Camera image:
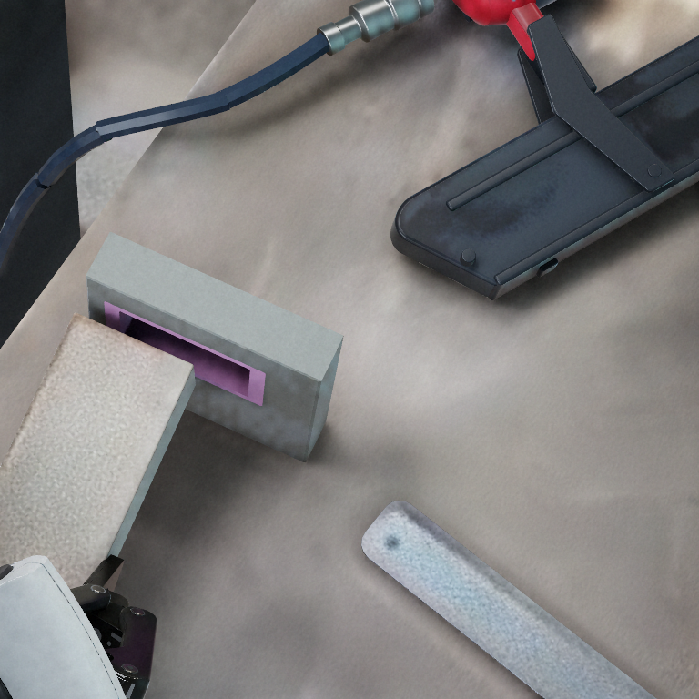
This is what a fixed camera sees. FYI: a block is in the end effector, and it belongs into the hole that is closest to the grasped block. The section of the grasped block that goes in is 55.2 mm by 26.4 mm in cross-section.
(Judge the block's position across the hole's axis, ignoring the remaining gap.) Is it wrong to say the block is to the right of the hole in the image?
Yes

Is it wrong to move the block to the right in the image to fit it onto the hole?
No

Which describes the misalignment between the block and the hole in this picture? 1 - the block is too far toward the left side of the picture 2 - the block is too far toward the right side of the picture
1

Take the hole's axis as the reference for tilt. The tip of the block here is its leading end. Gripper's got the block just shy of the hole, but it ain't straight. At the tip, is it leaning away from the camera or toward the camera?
Toward

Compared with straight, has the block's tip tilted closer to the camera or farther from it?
Closer to the camera.

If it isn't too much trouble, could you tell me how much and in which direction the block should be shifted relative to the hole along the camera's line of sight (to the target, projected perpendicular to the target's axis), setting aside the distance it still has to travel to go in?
5.5 mm toward the camera

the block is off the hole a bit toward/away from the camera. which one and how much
away, 5.5 mm
